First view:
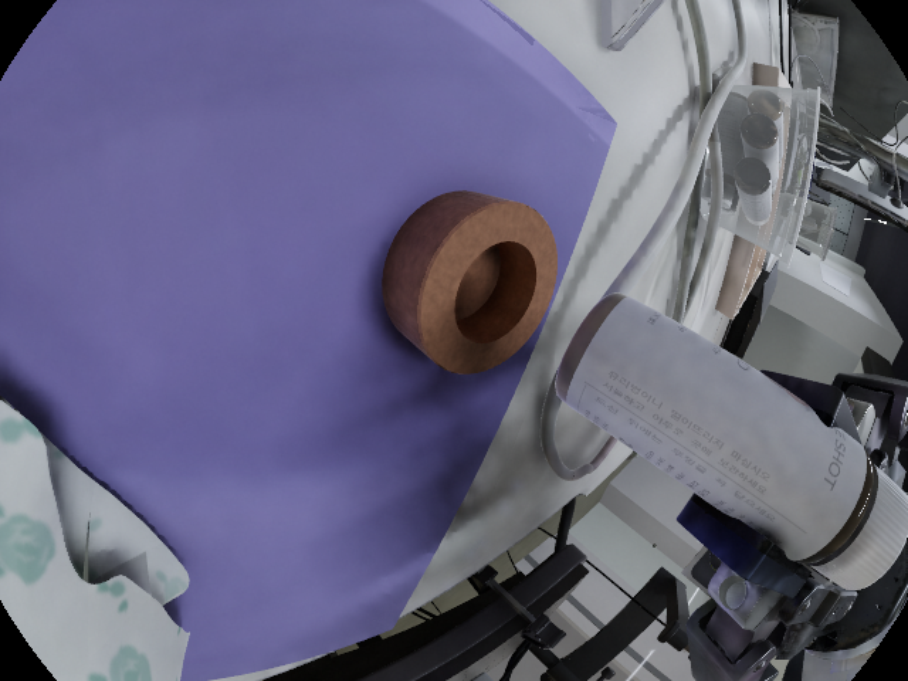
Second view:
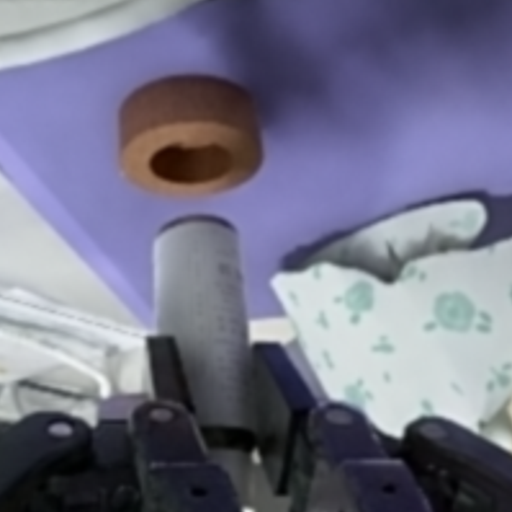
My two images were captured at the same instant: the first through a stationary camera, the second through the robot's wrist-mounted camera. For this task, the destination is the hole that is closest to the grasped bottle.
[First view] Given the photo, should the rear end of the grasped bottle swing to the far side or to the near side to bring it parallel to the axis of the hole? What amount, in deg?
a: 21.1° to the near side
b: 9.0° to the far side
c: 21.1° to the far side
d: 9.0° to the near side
d

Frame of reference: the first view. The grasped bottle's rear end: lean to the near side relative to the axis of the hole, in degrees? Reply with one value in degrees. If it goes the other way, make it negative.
-9.0

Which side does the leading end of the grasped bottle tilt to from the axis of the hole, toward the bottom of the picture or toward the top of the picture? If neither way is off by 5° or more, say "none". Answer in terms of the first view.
none

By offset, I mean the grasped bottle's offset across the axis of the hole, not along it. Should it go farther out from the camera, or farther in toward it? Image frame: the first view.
Farther in toward the camera, 2.0 mm.

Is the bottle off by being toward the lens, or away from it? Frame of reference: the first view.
Away from the lens, 2.0 mm.
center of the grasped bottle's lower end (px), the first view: (586, 343)
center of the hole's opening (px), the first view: (499, 294)
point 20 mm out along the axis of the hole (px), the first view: (567, 331)
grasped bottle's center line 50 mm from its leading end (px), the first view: (796, 480)
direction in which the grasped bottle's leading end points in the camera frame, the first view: [-0.68, -0.48, 0.56]
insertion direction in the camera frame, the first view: [-0.59, -0.44, 0.68]
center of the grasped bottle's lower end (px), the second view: (196, 235)
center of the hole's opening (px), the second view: (191, 163)
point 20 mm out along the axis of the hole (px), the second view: (195, 225)
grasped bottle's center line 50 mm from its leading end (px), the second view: (206, 409)
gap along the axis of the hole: 24.1 mm
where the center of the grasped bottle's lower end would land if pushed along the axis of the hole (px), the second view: (192, 160)
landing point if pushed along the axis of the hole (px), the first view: (503, 297)

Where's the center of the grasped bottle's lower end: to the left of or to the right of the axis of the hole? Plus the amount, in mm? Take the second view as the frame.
right, 0.2 mm

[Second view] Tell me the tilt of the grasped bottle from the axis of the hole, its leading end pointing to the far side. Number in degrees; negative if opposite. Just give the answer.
9.0

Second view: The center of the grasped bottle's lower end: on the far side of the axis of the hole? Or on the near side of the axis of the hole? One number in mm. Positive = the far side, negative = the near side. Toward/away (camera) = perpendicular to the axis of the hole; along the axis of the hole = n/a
-2.0
